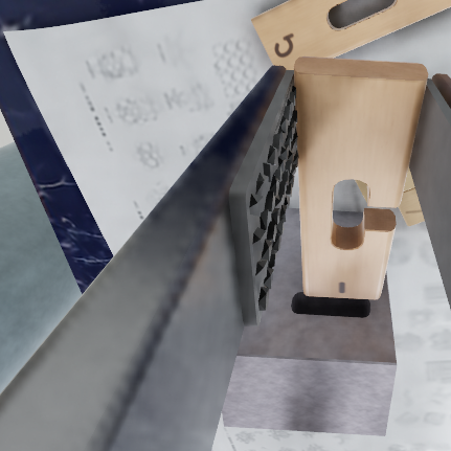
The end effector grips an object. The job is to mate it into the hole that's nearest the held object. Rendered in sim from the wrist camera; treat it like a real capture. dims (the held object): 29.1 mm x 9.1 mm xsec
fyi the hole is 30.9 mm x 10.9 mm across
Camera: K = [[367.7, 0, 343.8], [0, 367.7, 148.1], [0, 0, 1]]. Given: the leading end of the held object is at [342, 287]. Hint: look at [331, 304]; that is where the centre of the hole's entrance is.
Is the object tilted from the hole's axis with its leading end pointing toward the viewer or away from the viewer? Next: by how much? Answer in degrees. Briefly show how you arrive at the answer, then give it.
If it were straight, the object would be seen about 45° from end-on
It's seen about 30° from end-on
Its rear end leans 45 - 30 = 15° toward the viewer, so its leading end points away from the viewer
Final answer: 15° away
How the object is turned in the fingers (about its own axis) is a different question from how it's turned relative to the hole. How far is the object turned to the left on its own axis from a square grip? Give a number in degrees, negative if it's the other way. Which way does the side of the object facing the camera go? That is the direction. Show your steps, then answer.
Across its leading end, its midline runs from [303, 285] to [381, 289]
Square in the fingers, that would run from [303, 285] to [381, 288]
So it's rolled about 1° to the left
Final answer: 1
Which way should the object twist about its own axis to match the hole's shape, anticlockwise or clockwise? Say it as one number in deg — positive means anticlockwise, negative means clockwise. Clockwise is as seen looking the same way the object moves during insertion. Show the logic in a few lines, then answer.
Across its leading end, its midline runs from [303, 285] to [381, 289]
Matched to the hole, that would run from [303, 284] to [381, 289]
So it's rolled about 1° anticlockwise
Final answer: -1
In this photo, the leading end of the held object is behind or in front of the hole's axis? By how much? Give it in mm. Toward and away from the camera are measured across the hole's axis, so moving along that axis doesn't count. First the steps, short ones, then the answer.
Leading end at [342, 287], hole at [331, 304]
Gap along the axis ≈ 11.2 mm
Pushed straight in, it lands at [340, 309]
Its miss has a component of 4.3 px toward the viewer
Scale that way ≈ 2.06 px/mm
Offset = 4.3 / 2.06 = 2.1 mm
Final answer: 2.1 mm in front
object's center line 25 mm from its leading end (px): [345, 247]
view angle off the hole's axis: 43°
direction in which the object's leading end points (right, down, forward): [-0.05, 0.77, 0.63]
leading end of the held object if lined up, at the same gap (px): [332, 282]
